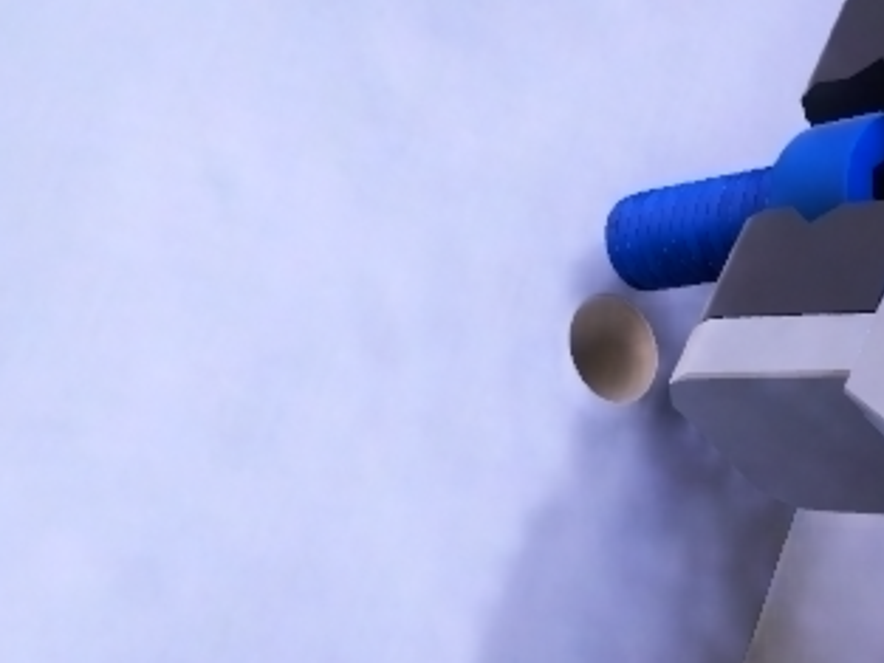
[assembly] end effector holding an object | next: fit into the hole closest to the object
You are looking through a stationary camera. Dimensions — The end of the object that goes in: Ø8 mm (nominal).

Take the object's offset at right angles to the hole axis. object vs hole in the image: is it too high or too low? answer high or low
high

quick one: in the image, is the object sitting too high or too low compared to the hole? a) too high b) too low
a

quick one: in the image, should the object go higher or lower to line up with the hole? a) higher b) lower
b

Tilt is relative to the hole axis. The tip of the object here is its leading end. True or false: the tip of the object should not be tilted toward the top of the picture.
True

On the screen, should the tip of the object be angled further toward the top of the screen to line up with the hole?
No

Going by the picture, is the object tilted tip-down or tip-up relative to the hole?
tip-up

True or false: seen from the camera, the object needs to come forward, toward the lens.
True

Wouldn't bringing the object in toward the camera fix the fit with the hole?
Yes
